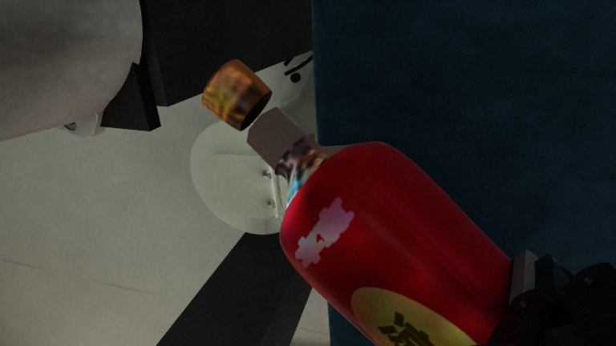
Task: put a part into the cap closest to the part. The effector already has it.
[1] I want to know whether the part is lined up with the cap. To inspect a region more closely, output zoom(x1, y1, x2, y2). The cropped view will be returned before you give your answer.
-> zoom(160, 40, 400, 280)
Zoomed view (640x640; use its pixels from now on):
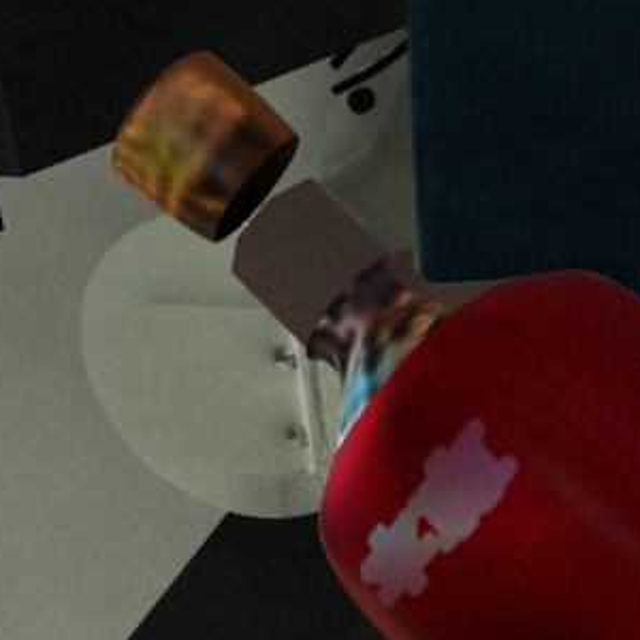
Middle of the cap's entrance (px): [256, 190]
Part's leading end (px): [280, 229]
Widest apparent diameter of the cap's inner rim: 130 px
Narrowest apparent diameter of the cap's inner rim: 25 px
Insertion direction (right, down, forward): [-0.77, -0.63, -0.05]
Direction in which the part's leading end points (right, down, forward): [-0.69, -0.68, 0.24]
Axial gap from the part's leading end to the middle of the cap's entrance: 10.1 mm
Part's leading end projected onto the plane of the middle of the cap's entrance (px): [239, 195]
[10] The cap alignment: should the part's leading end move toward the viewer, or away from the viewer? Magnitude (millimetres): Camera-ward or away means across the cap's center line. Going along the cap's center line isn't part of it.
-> Away, 9.5 mm
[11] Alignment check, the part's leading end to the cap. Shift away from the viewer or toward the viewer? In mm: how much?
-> Away, 9.5 mm
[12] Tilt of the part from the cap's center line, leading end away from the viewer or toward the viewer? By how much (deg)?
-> Away, 16.9°
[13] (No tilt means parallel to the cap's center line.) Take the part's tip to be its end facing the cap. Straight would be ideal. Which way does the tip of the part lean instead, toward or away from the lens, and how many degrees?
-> Away from the lens, 16.9°
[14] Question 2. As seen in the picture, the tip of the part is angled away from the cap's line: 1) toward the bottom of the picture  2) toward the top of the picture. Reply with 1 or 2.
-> 2
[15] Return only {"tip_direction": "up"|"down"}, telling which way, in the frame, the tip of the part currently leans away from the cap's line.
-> {"tip_direction": "up"}
